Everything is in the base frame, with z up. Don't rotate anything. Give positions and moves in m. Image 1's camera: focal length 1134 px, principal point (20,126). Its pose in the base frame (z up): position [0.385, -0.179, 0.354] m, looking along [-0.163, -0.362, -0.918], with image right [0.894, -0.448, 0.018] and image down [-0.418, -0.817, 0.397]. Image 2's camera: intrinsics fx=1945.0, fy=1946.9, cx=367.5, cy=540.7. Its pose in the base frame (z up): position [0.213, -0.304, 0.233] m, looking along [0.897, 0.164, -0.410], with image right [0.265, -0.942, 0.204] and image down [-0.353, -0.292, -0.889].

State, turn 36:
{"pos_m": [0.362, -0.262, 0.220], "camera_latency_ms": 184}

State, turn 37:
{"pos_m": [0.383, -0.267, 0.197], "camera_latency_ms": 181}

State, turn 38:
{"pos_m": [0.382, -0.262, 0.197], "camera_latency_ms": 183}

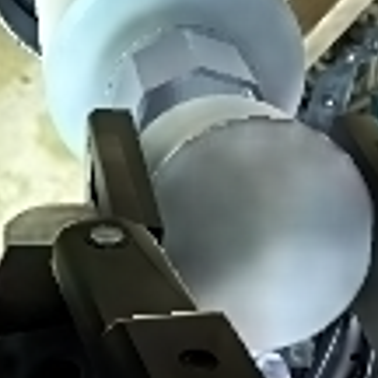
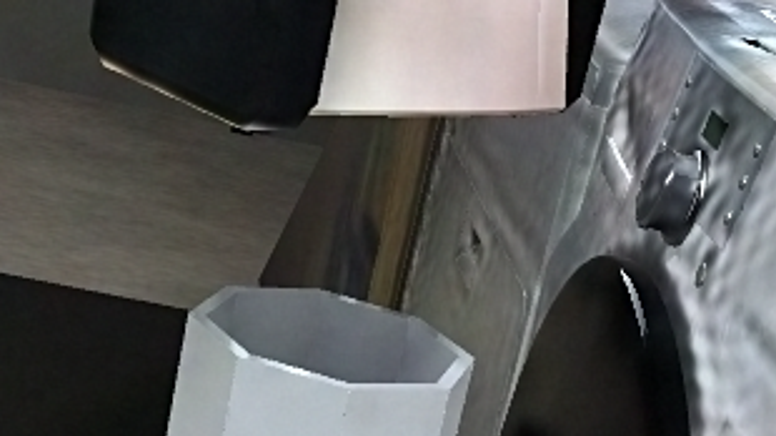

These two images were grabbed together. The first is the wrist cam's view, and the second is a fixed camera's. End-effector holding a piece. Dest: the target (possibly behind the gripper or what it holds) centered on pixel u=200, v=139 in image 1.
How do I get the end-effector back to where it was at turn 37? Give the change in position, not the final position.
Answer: [0.001, -0.005, 0.000]
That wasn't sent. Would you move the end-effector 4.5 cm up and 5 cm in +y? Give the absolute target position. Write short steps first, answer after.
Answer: Now at [0.382, -0.262, 0.197]
Move by [0.000, 0.050, 0.045]
x: 0.382 + 0.000 = 0.382
y: -0.262 + 0.050 = -0.212
z: 0.197 + 0.045 = 0.242
Answer: [0.382, -0.212, 0.242]
